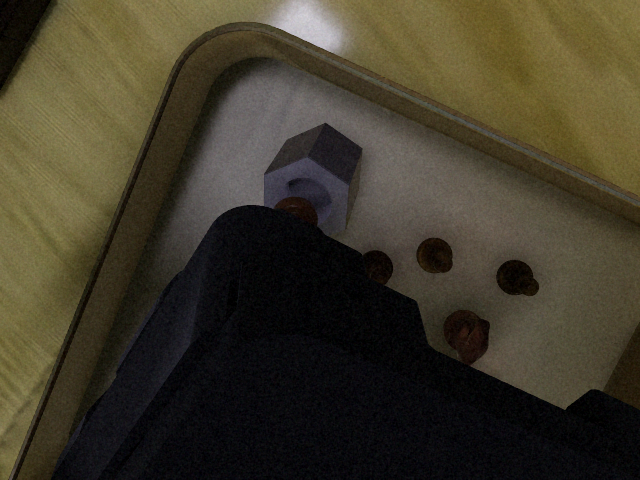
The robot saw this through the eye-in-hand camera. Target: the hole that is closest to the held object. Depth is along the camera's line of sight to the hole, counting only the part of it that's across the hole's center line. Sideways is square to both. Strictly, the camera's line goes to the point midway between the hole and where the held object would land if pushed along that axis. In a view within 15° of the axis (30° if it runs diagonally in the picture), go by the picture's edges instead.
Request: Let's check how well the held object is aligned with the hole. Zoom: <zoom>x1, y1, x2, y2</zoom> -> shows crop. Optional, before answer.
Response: <zoom>230, 150, 340, 260</zoom>
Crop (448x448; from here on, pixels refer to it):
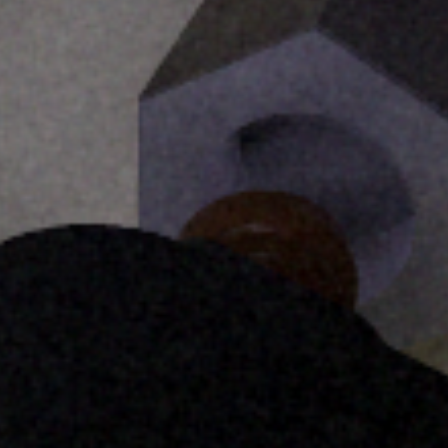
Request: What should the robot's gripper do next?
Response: Tilt the held object's tail end 15° to the left, pivoting on its leading end. Move the held object 1.2 mm to the right and 3.5 mm nearer to the camera. Then guide it straight in.
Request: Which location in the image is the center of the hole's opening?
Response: (306, 214)
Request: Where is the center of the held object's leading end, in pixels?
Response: (262, 266)
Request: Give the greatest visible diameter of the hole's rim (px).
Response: 221
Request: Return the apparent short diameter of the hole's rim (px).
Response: 193
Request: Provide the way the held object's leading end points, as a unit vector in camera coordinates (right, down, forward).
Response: [-0.05, -0.58, 0.81]
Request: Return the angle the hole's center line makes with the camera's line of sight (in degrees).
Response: 28
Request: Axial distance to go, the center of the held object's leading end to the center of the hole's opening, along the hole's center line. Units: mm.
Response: 3.1 mm
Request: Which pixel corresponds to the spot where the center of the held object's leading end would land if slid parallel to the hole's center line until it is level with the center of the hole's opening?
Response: (271, 246)
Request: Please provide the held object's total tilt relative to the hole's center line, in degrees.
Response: 15
